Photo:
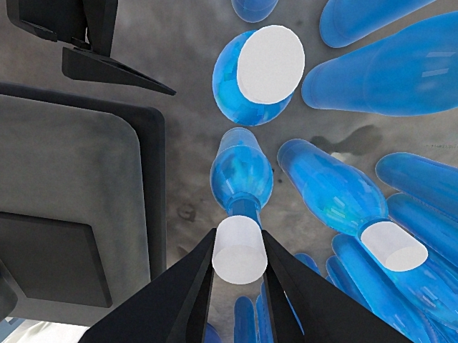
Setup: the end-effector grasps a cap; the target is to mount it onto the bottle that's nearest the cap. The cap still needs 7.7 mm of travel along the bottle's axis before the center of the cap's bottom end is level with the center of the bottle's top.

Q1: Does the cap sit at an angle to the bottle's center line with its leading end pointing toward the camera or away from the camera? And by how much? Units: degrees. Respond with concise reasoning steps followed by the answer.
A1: Leading end at x=238, y=234
20 mm back along its center line: x=239, y=259
If it were straight, that would be at x=239, y=261
The difference has a component of 2.5 px toward the camera
At about 1.18 px/mm, that's 2.5 / 1.18 = 2.1 mm
Its tail end leans asin(2.1 / 20) = 6° that way, so its leading end points away from the camera
Final answer: away, 6 degrees
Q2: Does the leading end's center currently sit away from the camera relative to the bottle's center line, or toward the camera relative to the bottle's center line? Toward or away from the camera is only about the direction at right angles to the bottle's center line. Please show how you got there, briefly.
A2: Leading end at x=238, y=234, bottle at x=244, y=229
Gap along the axis ≈ 7.7 mm
Pushed straight on, it lands at x=238, y=226
Its miss has a component of 3.3 px toward the camera
Scale that way ≈ 1.03 px/mm
Offset = 3.3 / 1.03 = 3.2 mm
Final answer: toward
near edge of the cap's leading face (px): x=237, y=215
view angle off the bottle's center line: 45 degrees
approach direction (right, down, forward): [0.04, -0.42, 0.91]
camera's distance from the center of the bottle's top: 12.3 cm
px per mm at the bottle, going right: 1.4
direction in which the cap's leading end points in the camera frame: [0.04, -0.32, 0.95]
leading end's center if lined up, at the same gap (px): x=245, y=237
